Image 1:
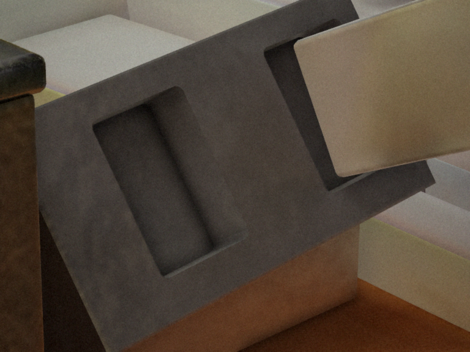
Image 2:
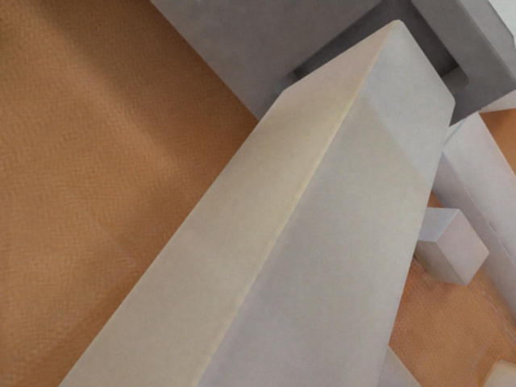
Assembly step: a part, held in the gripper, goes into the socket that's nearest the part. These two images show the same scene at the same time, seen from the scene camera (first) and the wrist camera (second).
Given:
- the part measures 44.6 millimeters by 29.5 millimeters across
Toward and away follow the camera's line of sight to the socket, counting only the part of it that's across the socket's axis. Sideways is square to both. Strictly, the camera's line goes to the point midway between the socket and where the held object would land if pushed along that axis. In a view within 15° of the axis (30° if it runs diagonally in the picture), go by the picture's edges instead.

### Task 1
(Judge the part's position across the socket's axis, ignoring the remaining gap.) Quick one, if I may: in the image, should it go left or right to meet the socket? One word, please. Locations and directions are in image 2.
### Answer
left

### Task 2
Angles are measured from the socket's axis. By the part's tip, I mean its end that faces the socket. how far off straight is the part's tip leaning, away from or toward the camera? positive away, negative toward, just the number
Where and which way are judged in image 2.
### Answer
-4°

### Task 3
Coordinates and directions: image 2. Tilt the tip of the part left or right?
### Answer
Left

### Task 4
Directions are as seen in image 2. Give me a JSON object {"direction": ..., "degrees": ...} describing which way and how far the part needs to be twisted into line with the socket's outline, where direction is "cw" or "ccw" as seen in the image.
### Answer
{"direction": "ccw", "degrees": 3}
